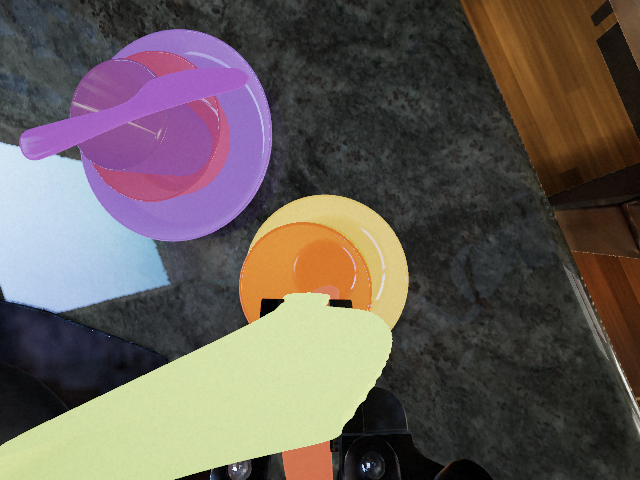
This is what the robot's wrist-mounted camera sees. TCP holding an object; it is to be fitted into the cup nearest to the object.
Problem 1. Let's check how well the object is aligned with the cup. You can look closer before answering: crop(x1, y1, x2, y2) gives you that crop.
crop(170, 140, 470, 440)
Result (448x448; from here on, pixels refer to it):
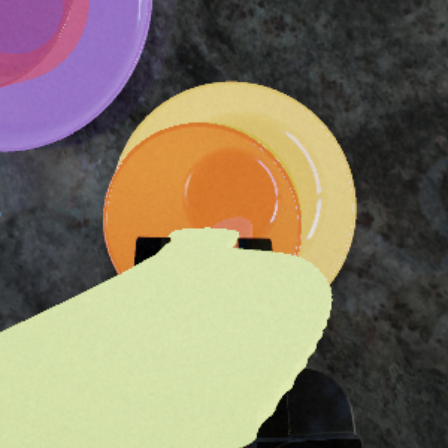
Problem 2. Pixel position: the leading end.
x=207, y=232
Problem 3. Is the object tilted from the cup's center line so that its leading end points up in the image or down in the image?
Down
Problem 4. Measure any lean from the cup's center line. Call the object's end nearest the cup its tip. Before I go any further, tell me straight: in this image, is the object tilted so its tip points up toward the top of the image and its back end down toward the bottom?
No
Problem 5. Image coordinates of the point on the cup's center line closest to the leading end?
x=195, y=227
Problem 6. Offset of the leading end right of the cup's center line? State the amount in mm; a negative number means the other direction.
+4.5
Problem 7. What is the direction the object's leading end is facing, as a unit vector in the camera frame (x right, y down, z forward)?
[-0.01, 0.13, 0.99]
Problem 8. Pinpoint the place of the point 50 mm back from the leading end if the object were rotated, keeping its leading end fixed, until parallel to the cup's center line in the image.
x=170, y=268
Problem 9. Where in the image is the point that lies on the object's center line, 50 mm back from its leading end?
x=202, y=239
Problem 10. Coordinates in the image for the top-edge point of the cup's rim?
x=199, y=127
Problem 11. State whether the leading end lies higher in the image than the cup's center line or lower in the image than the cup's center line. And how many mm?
Lower, 1.5 mm
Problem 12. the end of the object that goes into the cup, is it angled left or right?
left
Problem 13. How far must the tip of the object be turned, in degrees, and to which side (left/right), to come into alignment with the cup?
10 degrees, right
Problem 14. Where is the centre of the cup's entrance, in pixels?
x=199, y=224
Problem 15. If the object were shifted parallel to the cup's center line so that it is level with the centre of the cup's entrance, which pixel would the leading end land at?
x=211, y=229
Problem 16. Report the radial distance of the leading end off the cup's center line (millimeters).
4.8 mm
